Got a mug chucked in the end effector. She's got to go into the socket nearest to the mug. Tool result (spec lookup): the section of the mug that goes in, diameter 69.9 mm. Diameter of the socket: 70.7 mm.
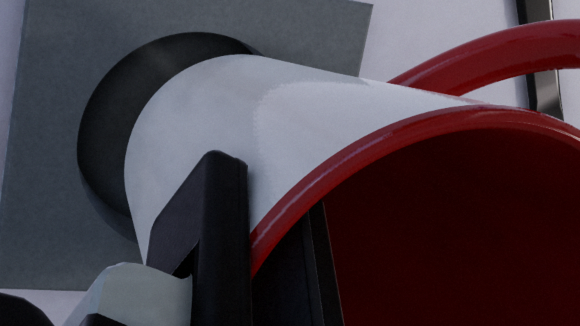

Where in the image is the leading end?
(230, 160)
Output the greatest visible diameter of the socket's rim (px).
230 px
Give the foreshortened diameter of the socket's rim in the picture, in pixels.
212 px
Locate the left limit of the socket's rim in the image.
(76, 154)
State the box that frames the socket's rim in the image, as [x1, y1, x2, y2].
[77, 32, 300, 252]
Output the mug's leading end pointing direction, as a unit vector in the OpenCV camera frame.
[-0.28, -0.20, 0.94]
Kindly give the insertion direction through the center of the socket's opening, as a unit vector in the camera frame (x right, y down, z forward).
[-0.25, -0.20, 0.95]
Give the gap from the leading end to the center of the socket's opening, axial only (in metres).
0.006 m
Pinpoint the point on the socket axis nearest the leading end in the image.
(198, 151)
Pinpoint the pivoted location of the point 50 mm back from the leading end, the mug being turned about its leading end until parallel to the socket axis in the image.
(291, 227)
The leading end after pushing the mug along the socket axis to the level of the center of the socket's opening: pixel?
(225, 154)
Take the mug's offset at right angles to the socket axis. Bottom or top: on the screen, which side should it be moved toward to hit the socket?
top
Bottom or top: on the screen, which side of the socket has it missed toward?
bottom
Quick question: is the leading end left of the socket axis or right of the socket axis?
right
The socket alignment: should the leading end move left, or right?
left
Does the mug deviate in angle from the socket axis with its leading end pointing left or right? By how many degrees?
left, 2.1°
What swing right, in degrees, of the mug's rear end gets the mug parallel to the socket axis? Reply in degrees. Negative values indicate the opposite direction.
-2.1
